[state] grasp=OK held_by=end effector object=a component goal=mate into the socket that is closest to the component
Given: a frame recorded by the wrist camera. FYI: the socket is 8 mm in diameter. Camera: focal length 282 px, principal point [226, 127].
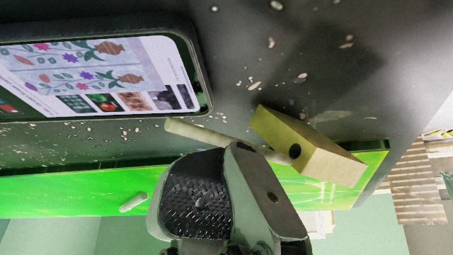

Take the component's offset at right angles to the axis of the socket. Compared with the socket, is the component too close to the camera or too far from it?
Too close

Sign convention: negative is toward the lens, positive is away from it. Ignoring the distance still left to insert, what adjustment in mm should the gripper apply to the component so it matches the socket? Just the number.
2

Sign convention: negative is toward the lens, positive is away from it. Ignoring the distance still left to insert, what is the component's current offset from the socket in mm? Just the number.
-2

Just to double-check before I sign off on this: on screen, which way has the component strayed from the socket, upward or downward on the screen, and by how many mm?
Downward, 6 mm

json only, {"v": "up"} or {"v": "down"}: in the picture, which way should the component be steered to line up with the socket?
{"v": "up"}

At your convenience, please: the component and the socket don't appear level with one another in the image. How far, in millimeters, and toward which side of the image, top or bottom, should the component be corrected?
Toward the top, 6 mm
